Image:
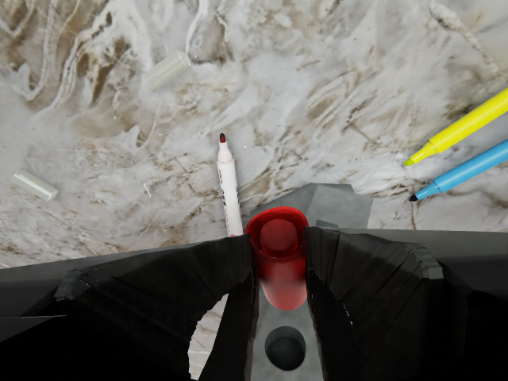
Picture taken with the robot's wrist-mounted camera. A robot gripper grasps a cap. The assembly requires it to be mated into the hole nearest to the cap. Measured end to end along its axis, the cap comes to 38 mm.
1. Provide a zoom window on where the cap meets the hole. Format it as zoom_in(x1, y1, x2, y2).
zoom_in(150, 151, 380, 381)
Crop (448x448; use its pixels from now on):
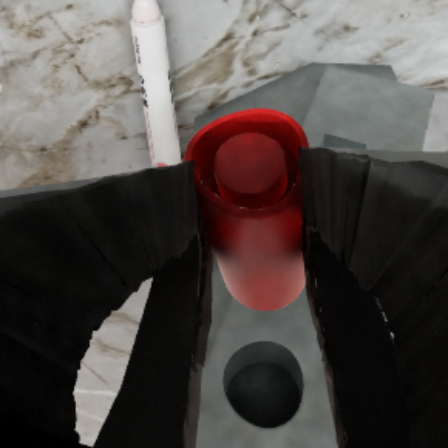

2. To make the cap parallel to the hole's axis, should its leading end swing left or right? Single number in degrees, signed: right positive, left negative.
-3

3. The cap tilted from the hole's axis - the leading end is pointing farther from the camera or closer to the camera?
farther

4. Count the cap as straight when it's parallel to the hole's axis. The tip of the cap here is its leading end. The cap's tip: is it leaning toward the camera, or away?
away

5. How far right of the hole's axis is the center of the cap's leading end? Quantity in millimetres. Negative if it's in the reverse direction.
0.2
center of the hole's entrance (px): (263, 381)
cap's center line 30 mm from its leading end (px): (252, 185)
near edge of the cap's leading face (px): (265, 311)
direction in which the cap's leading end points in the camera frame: [0.14, 0.64, 0.75]
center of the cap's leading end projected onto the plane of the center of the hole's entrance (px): (264, 383)
